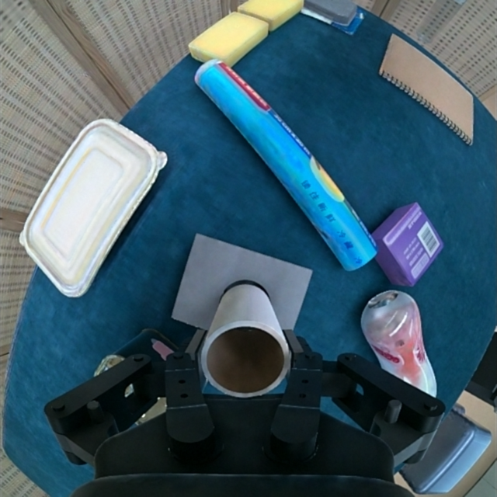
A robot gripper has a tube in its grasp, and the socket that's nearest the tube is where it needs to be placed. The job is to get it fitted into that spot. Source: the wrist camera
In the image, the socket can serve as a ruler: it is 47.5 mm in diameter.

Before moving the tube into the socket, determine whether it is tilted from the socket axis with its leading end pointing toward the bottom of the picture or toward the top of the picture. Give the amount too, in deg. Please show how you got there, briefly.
Leading end at (245, 310)
50 mm back along its center line: (245, 330)
If it were straight, that would be at (245, 325)
The difference has a component of 5.3 px toward the bottom of the picture
At about 1.38 px/mm, that's 5.3 / 1.38 = 3.8 mm
Its tail end leans asin(3.8 / 50) = 4° that way, so its leading end points toward the top of the picture
Answer: 4° up
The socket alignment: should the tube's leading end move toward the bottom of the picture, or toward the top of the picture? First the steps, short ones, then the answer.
Leading end at (245, 310), socket at (244, 305)
Gap along the axis ≈ 4.7 mm
Pushed straight in, it lands at (245, 309)
Its miss has a component of 3.4 px toward the bottom of the picture
Scale that way ≈ 1.08 px/mm
Offset = 3.4 / 1.08 = 3.1 mm
Answer: up
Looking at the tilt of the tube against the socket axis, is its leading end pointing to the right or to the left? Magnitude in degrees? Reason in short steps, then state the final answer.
Leading end at (245, 310)
50 mm back along its center line: (245, 330)
If it were straight, that would be at (245, 325)
The difference has a component of 0.0 px to the left
At about 1.46 px/mm, that's 0.0 / 1.46 = 0.0 mm
Its tail end leans asin(0.0 / 50) = 0° that way
Answer: 0°
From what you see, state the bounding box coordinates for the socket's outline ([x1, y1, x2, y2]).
[219, 279, 270, 330]
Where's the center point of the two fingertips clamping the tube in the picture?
(244, 347)
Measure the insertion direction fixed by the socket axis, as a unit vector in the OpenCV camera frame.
[-0.01, 0.05, 1.00]
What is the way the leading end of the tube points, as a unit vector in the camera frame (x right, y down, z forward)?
[-0.01, -0.03, 1.00]
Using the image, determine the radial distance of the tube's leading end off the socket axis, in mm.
3.1
